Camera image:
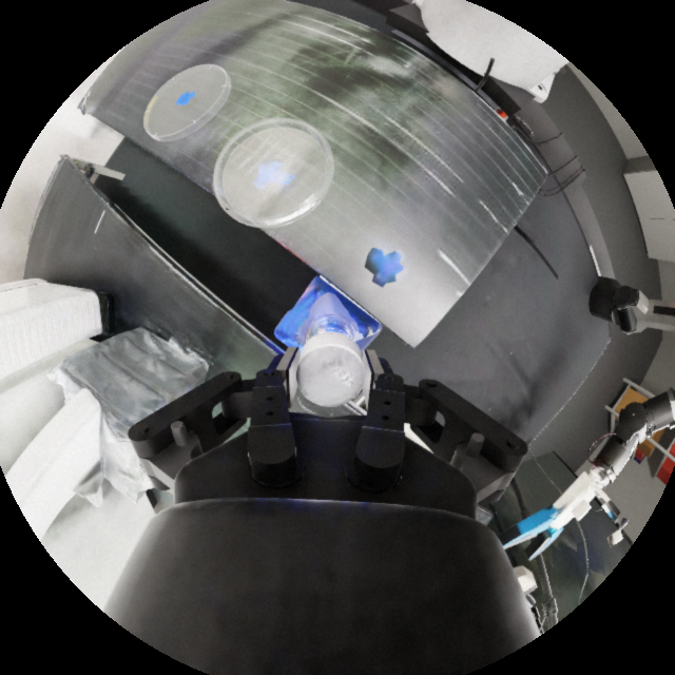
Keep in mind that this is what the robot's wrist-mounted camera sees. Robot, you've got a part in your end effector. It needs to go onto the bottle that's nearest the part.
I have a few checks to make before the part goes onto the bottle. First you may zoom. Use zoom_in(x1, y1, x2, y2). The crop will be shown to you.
zoom_in(290, 300, 400, 410)
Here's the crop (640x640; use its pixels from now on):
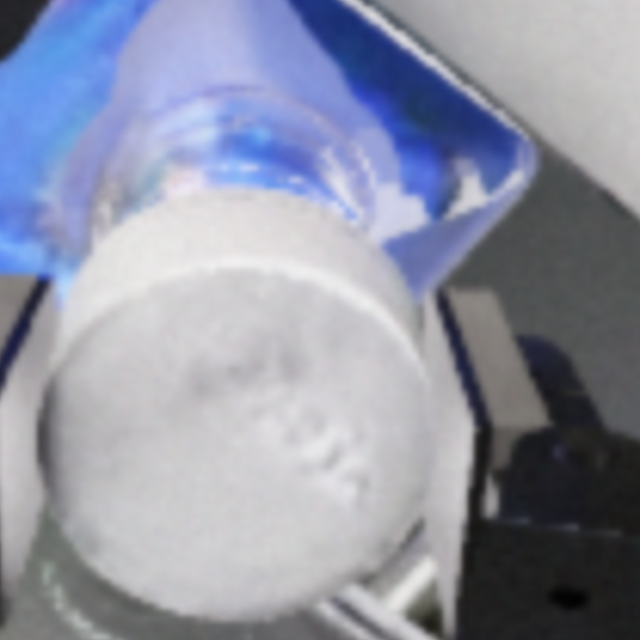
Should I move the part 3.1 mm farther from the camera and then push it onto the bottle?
Not yet. That move goes the wrong way. Move the part 3.1 mm closer to the camera. Then push it straight on.
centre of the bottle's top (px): (240, 294)
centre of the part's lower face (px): (238, 361)
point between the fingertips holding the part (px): (237, 387)
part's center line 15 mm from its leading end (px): (237, 418)
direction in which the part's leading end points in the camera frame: [-0.02, -0.30, 0.95]
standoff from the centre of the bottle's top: 13.3 mm
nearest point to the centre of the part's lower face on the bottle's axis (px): (240, 334)
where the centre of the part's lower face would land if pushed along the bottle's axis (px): (239, 319)
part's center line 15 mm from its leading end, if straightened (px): (238, 416)
